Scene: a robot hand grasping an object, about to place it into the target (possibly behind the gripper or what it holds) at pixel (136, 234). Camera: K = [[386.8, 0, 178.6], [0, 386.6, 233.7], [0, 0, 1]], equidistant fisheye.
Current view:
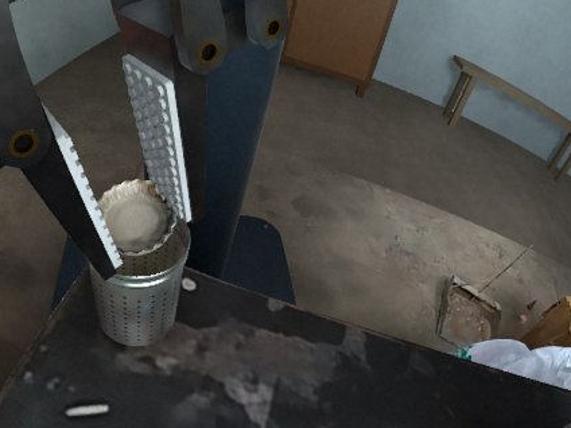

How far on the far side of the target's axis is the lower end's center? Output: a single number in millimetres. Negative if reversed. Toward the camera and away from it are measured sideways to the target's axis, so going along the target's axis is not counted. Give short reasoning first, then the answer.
Lower end at [136, 223], target at [136, 234]
Gap along the axis ≈ 5.5 mm
Pushed straight in, it lands at [136, 234]
Its miss has a component of 0.1 px nearer to the camera
Scale that way ≈ 2.12 px/mm
Offset = 0.1 / 2.12 = 0.0 mm
Final answer: 0.0

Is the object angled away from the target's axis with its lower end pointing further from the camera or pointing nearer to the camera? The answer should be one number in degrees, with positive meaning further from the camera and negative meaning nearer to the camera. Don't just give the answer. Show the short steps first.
Lower end at [136, 223]
10 mm back along its center line: [132, 206]
If it were straight, that would be at [137, 202]
The difference has a component of 4.1 px nearer to the camera
At about 2.15 px/mm, that's 4.1 / 2.15 = 1.9 mm
Its tail end leans asin(1.9 / 10) = 11° that way, so its lower end points further from the camera
Final answer: 11

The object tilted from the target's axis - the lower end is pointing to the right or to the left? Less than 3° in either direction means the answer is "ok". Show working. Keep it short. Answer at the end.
Lower end at [136, 223]
10 mm back along its center line: [132, 206]
If it were straight, that would be at [137, 202]
The difference has a component of 4.9 px to the left
At about 3.13 px/mm, that's 4.9 / 3.13 = 1.6 mm
Its tail end leans asin(1.6 / 10) = 9° that way, so its lower end points to the right
Final answer: Right
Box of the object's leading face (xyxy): [100, 193, 174, 257]
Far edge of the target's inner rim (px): [137, 198]
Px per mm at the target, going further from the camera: 2.1
